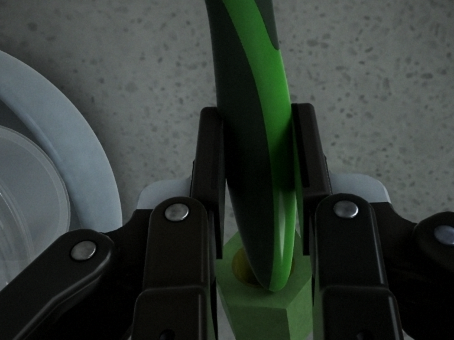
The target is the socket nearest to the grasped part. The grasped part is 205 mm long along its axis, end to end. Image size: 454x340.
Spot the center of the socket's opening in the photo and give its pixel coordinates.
(262,263)
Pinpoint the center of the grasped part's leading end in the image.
(275,288)
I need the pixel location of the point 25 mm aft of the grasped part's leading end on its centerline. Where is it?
(266,224)
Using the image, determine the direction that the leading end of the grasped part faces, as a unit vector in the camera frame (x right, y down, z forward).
[0.15, 0.88, 0.45]
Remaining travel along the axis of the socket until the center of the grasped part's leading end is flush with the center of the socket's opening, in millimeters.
1 mm
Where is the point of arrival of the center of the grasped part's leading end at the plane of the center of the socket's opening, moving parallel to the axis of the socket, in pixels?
(275,288)
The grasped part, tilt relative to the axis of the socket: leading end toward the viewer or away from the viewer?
Toward
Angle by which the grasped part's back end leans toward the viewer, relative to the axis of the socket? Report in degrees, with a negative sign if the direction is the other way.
-16
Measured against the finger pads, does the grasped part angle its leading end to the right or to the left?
Right
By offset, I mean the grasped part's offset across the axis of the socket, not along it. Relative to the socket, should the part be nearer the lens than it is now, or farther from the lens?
Farther
